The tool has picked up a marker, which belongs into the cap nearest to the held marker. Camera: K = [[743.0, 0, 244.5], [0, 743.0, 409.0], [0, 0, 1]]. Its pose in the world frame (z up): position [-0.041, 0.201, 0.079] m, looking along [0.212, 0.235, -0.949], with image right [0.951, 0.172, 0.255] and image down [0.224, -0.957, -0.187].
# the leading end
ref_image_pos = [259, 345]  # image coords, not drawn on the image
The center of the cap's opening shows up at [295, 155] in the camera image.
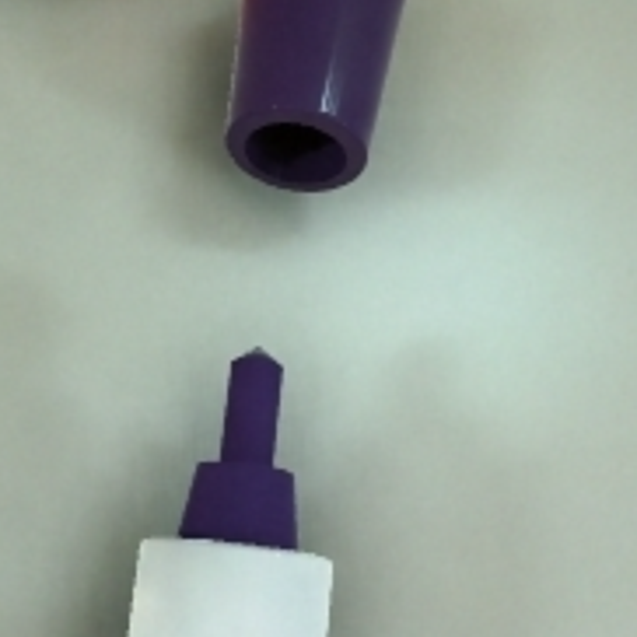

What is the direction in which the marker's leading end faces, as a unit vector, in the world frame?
[-0.06, 1.00, -0.02]
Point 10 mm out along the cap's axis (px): [280, 238]
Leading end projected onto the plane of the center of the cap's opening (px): [298, 128]
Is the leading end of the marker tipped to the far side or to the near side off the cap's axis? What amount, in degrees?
Far side, 0.4°
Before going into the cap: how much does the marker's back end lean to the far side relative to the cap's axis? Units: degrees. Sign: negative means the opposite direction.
-0.4
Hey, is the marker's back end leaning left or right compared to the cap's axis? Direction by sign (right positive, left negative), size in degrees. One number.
3.8
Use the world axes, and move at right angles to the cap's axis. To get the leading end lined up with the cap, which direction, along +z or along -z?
-z
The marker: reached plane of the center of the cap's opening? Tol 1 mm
No
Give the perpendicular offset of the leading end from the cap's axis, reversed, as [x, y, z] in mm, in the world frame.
[1.2, 0.0, -4.7]
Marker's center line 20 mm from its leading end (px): [235, 560]
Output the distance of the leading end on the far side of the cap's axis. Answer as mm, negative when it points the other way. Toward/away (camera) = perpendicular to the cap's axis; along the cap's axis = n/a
-5
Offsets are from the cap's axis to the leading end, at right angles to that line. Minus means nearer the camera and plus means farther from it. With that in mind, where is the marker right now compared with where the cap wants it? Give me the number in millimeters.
-5 mm
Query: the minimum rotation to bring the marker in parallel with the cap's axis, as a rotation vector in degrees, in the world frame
[1, 0, -4]
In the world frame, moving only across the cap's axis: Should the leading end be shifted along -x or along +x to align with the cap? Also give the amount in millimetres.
+x, 1 mm
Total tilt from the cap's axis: 3.9°
